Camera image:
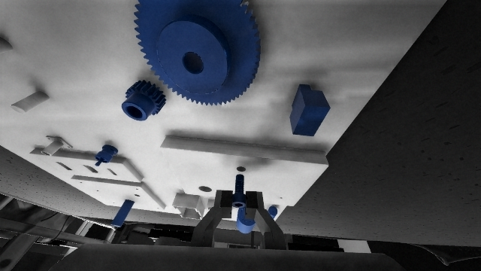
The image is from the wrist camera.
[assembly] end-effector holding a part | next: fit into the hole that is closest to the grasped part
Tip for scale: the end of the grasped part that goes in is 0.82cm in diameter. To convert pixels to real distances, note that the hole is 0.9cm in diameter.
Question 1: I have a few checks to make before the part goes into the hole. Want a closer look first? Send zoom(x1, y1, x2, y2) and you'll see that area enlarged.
zoom(190, 140, 290, 240)
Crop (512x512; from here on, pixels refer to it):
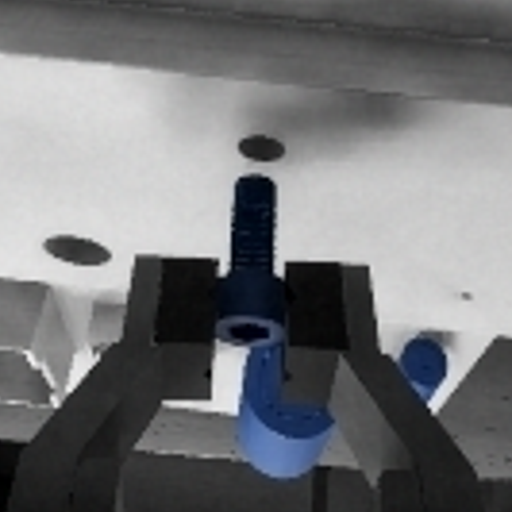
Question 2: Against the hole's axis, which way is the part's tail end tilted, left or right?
right
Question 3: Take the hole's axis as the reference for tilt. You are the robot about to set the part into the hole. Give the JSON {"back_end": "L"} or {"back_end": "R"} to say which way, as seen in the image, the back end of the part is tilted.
{"back_end": "R"}
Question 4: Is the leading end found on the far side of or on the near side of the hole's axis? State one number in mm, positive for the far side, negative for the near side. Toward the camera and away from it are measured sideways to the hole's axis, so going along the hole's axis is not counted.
6.7
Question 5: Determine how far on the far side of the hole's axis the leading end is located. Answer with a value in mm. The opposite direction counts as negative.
6.7
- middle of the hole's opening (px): [261, 149]
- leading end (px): [255, 184]
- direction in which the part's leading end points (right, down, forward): [0.03, -0.68, 0.74]
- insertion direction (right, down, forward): [0.10, -0.73, 0.68]
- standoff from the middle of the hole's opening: 3.9 mm
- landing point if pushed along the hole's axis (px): [257, 166]
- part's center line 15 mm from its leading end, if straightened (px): [246, 260]
